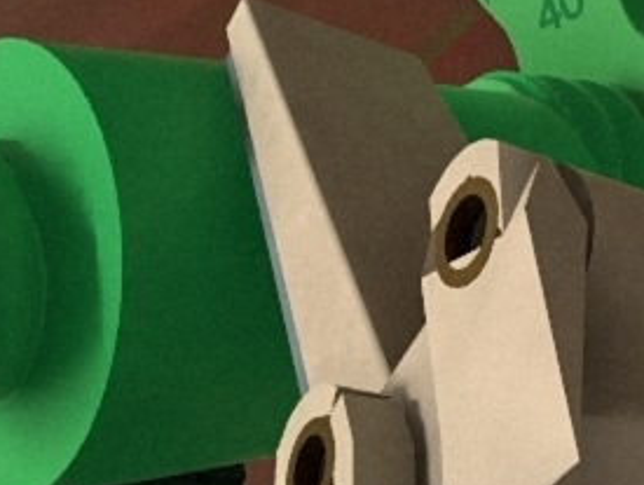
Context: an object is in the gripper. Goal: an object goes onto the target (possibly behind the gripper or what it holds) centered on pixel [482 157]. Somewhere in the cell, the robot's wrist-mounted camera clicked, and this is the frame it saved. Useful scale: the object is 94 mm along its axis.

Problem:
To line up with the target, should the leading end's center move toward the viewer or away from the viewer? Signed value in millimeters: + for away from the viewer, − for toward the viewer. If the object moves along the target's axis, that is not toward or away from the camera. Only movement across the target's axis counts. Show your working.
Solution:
Leading end at (487, 250), target at (482, 157)
Gap along the axis ≈ 3.0 mm
Pushed straight on, it lands at (502, 250)
Its miss has a component of 20.3 px toward the viewer
Scale that way ≈ 5.46 px/mm
Offset = 20.3 / 5.46 = 3.7 mm
Answer: 3.7

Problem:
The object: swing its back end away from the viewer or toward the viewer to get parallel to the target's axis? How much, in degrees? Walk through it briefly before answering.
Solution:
Leading end at (487, 250)
50 mm back along its center line: (155, 262)
If it were straight, that would be at (151, 266)
The difference has a component of 4.7 px toward the viewer
At about 5.51 px/mm, that's 4.7 / 5.51 = 0.9 mm
Its back end leans asin(0.9 / 50) = 1° that way, so its leading end points away from the viewer
Answer: Away, 1°

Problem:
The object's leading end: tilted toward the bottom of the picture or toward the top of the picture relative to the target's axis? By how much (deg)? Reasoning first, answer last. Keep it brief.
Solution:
Leading end at (487, 250)
50 mm back along its center line: (155, 262)
If it were straight, that would be at (151, 266)
The difference has a component of 3.8 px toward the top of the picture
At about 9.91 px/mm, that's 3.8 / 9.91 = 0.4 mm
Its back end leans asin(0.4 / 50) = 0° that way
Answer: 0°

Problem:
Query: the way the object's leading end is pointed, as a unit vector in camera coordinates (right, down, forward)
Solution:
[0.64, 0.05, 0.76]

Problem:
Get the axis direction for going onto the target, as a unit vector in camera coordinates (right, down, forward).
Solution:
[0.66, 0.05, 0.75]
